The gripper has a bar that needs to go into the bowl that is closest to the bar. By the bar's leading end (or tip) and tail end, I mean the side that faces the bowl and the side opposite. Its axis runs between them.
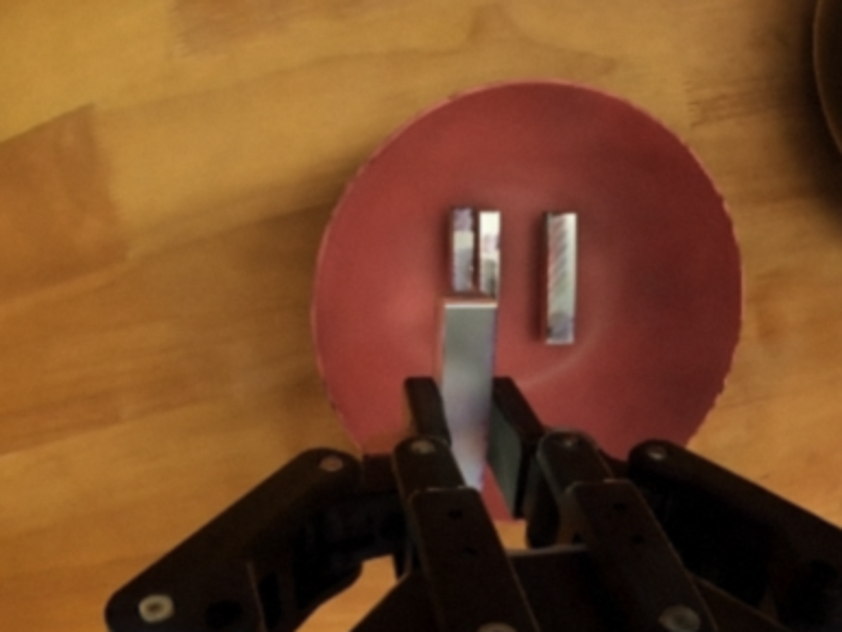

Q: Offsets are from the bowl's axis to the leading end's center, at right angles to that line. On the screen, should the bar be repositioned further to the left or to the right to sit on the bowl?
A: It should be repositioned further to the right.
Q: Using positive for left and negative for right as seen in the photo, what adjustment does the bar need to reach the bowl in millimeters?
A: -43 mm
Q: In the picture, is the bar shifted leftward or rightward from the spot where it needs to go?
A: It's shifted leftward.
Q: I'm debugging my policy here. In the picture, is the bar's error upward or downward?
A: Downward
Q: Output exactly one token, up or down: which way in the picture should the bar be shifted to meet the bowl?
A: up
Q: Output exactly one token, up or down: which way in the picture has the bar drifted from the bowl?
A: down
